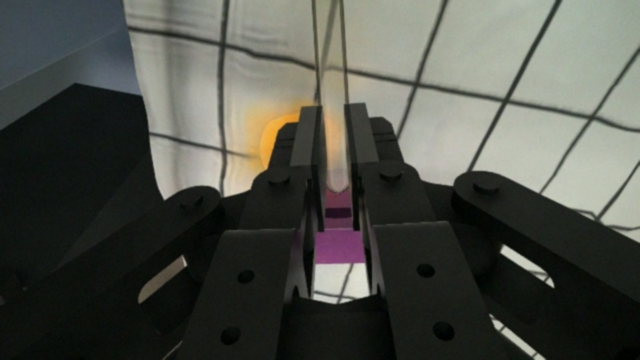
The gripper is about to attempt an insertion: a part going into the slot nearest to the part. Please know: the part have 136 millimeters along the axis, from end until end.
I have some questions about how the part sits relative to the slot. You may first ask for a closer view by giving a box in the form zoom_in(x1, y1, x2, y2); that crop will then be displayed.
zoom_in(230, 90, 400, 260)
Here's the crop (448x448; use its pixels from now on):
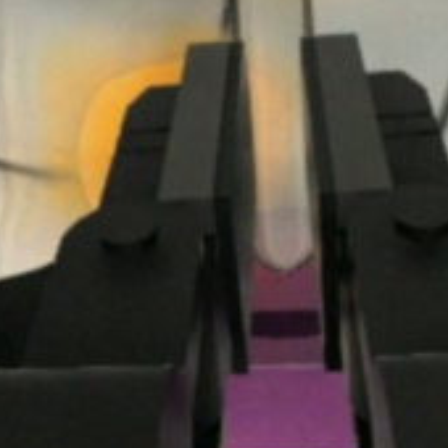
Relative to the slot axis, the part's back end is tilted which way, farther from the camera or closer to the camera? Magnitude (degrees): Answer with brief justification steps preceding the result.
If it were straight, the part would be seen about 52° from end-on
It's seen about 64° from end-on
Its back end leans 64 - 52 = 12° farther from the camera, so its leading end points closer to the camera
Answer: farther, 12°
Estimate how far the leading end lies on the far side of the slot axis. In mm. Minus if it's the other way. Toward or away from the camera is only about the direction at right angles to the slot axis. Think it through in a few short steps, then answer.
Leading end at [285, 272], slot at [287, 324]
Gap along the axis ≈ 14.2 mm
Pushed straight in, it lands at [289, 347]
Its miss has a component of 23.6 px closer to the camera
Scale that way ≈ 4.52 px/mm
Offset = 23.6 / 4.52 = 5.2 mm
Answer: -5.2
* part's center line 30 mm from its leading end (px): [273, 57]
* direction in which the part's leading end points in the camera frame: [0.07, 0.92, 0.40]
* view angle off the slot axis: 48°
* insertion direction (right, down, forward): [0.07, 0.81, 0.59]
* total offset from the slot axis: 5.2 mm
